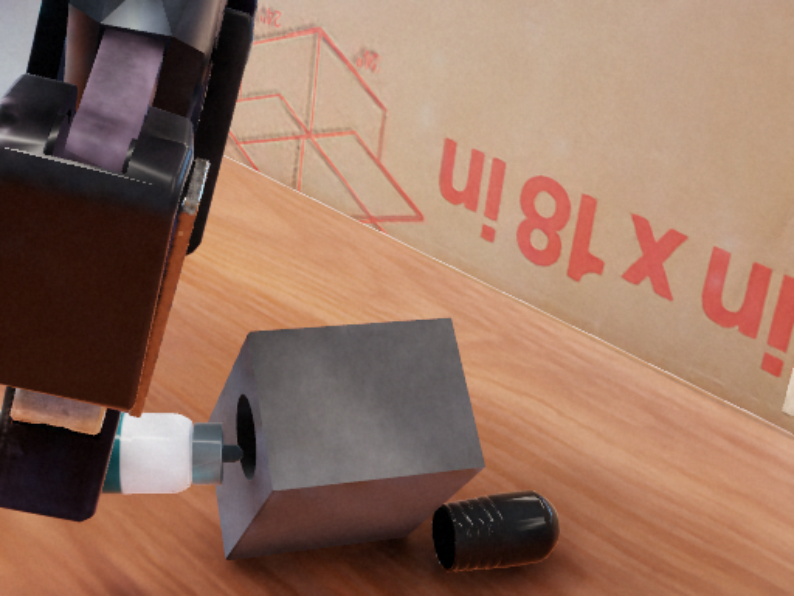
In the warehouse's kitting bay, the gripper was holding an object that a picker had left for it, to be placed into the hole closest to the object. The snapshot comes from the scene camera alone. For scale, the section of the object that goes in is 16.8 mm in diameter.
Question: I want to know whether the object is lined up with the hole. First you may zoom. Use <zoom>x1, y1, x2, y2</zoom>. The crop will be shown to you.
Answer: <zoom>110, 360, 310, 560</zoom>
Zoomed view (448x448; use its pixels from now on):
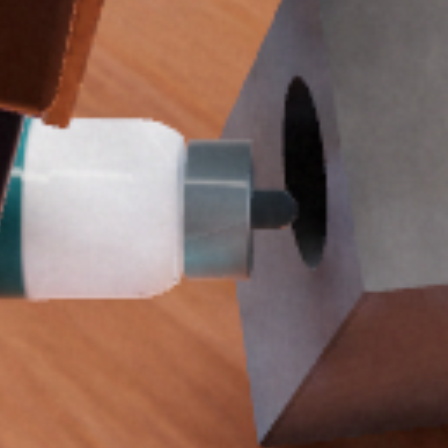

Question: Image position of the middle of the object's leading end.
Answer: [297, 209]

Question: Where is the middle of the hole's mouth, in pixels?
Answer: [304, 172]

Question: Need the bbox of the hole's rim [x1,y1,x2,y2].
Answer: [282, 76, 327, 269]

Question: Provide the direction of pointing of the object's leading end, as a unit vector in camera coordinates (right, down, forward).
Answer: [1.00, 0.01, 0.08]

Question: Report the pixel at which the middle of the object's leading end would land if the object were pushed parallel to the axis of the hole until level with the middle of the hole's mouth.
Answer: [311, 208]

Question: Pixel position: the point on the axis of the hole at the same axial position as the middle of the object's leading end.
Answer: [290, 173]

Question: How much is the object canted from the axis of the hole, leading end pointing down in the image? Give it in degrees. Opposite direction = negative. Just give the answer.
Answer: +6

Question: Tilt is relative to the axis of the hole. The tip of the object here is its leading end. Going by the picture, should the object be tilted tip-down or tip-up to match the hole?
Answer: tip-up

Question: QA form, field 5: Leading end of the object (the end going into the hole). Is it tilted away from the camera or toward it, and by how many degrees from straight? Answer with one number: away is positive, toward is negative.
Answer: -14°

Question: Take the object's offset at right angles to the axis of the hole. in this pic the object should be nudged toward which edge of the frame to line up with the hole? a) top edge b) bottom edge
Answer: a
